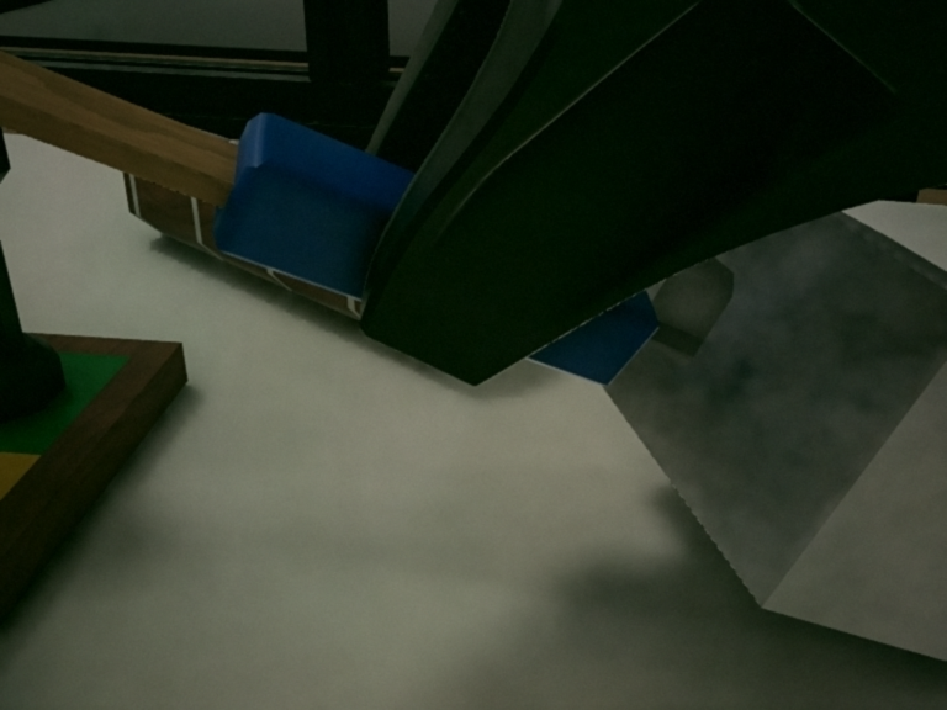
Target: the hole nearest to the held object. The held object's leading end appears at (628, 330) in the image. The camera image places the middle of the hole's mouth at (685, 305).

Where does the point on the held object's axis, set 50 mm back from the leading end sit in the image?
(336, 217)
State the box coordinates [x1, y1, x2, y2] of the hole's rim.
[635, 237, 743, 378]
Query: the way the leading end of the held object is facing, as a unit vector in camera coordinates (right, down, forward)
[0.86, 0.30, 0.41]
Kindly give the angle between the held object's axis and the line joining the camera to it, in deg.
58°
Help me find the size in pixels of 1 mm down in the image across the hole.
6.5
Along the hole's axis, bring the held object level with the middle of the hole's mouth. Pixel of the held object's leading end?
(653, 340)
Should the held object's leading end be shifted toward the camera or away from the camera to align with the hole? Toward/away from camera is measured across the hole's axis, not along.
Toward
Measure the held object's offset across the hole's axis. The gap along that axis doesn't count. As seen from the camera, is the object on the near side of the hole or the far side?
far
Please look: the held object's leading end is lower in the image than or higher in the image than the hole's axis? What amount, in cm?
Lower, 0.7 cm
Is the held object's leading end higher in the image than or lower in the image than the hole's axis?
Lower
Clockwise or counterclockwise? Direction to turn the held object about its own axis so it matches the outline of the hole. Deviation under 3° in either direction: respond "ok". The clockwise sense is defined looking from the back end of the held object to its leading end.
Counterclockwise
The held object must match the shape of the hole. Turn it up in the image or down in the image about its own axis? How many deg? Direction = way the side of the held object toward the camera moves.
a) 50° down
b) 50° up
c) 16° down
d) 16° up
d
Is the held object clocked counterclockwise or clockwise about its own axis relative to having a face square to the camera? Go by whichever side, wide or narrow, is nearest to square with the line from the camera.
Clockwise
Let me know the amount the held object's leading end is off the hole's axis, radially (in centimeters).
0.8 cm
